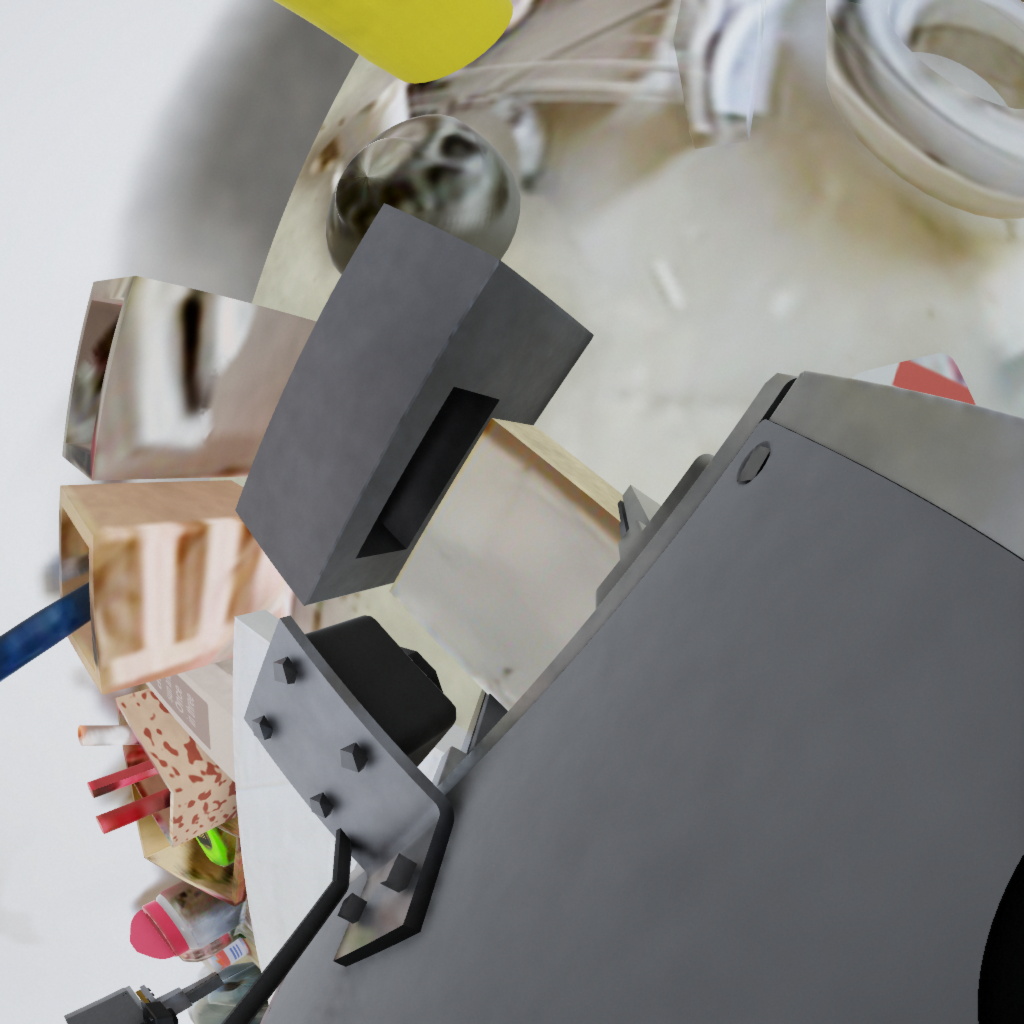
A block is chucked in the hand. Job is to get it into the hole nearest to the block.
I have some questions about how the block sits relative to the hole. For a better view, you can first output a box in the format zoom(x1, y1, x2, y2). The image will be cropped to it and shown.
zoom(250, 270, 630, 650)
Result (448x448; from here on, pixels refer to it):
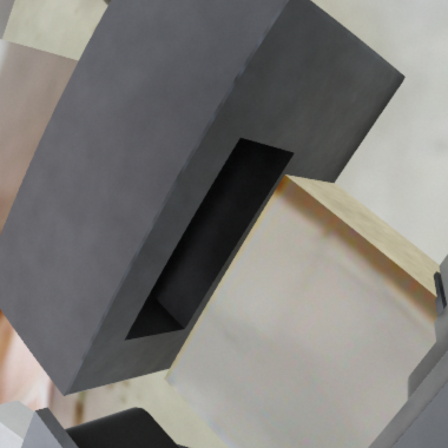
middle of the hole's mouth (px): (207, 246)
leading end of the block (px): (248, 281)
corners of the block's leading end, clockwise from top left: (284, 174), (335, 183), (222, 361), (163, 378)
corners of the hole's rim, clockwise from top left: (240, 137), (294, 152), (184, 329), (124, 340)
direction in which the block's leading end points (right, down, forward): [-0.71, -0.62, 0.33]
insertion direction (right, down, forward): [-0.71, -0.63, 0.32]

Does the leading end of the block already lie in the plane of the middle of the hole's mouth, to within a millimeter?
no
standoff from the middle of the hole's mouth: 17.4 mm
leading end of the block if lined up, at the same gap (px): (248, 283)
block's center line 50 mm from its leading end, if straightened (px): (382, 404)
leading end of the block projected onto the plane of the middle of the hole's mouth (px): (208, 244)

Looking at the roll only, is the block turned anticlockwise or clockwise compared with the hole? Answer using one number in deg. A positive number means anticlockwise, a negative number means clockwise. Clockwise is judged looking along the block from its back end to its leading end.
2

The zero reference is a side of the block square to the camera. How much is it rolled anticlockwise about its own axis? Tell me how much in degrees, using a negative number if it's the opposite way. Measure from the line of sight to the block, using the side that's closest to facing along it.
25

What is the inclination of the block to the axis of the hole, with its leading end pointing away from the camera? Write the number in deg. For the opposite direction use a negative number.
1

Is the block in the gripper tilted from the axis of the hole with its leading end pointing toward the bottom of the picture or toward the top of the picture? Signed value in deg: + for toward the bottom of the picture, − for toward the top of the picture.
0
